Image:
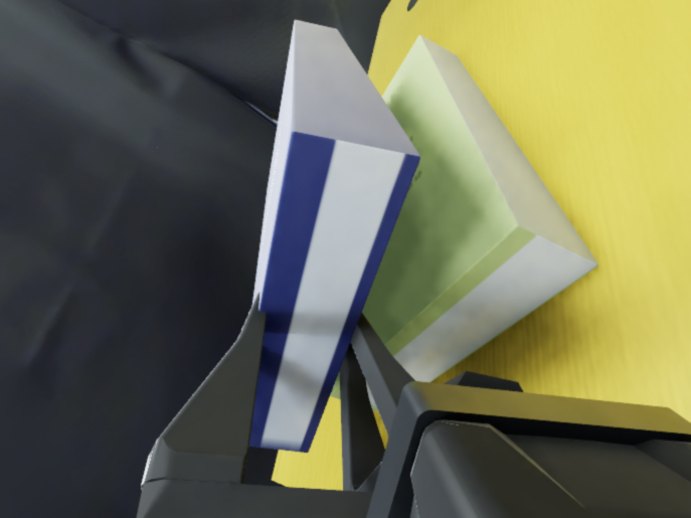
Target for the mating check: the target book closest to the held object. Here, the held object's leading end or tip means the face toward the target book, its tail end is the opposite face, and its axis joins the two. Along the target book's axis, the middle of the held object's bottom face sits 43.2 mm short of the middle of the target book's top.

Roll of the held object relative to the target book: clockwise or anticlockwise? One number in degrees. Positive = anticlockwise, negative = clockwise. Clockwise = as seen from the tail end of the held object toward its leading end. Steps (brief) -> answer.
Across its leading end, its midline runs from [304, 276] to [359, 61]
Matched to the target book, that would run from [303, 267] to [362, 66]
So it's rolled about 8° anticlockwise
=> 8
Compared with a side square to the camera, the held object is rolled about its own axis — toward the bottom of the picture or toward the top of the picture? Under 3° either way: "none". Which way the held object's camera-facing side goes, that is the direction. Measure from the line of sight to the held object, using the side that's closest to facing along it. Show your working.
Across its leading end, its midline runs from [304, 276] to [359, 61]
Square to the camera, that would run from [307, 302] to [348, 63]
So it's rolled about 27° toward the bottom of the picture
=> Down
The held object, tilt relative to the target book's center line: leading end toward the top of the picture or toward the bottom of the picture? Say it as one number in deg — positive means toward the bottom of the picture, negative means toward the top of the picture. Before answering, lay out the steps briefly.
Leading end at [327, 187]
30 mm back along its center line: [281, 179]
If it were straight, that would be at [284, 168]
The difference has a component of 11.7 px toward the bottom of the picture
At about 1.58 px/mm, that's 11.7 / 1.58 = 7.4 mm
Its tail end leans asin(7.4 / 30) = 14° that way, so its leading end points toward the top of the picture
=> -14
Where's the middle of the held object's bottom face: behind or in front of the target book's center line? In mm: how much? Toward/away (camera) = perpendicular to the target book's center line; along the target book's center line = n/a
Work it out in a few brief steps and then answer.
Leading end at [327, 187], target book at [381, 181]
Gap along the axis ≈ 43.2 mm
Pushed straight on, it lands at [384, 212]
Its miss has a component of 16.1 px toward the viewer
Scale that way ≈ 0.51 px/mm
Offset = 16.1 / 0.51 = 31.6 mm
=> In front, 31.6 mm
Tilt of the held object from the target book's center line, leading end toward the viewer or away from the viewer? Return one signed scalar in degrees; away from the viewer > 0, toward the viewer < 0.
-3
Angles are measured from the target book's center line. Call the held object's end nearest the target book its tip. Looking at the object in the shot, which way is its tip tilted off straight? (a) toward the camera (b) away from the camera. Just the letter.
a
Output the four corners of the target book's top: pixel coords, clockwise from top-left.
[419, 33], [519, 225], [326, 395], [336, 167]
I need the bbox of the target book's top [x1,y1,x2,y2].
[326, 33, 519, 395]
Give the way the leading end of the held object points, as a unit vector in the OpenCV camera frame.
[0.98, 0.15, 0.12]
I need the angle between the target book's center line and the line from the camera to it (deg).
70°
